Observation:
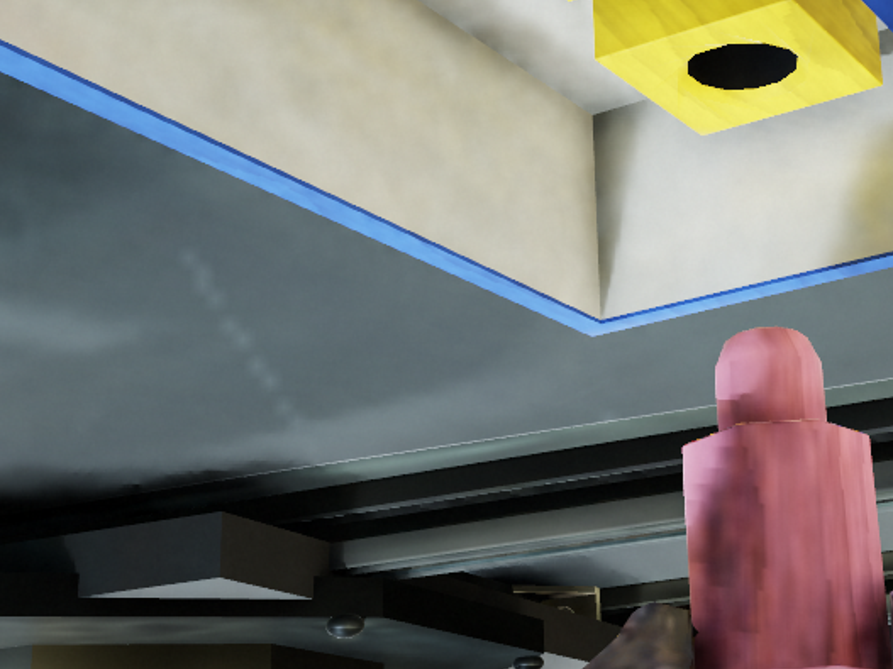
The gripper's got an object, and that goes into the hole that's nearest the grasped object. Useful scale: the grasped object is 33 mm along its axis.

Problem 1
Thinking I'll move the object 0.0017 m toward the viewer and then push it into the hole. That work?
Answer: No. That move goes the wrong way. Tilt the object's rear end 4.6° away from the viewer, pivoting on its leading end. Shift the object 0.0017 m away from the viewer. Then push it straight in.
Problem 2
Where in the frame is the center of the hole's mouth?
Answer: [743, 73]
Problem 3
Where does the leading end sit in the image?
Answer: [765, 341]
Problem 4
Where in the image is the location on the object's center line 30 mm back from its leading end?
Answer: [790, 654]
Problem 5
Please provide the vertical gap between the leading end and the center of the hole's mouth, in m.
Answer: 0.0292 m
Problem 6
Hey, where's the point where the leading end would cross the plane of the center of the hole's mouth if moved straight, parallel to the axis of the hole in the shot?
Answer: [745, 66]
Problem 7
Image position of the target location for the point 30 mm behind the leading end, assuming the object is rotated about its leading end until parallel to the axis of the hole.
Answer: [788, 659]
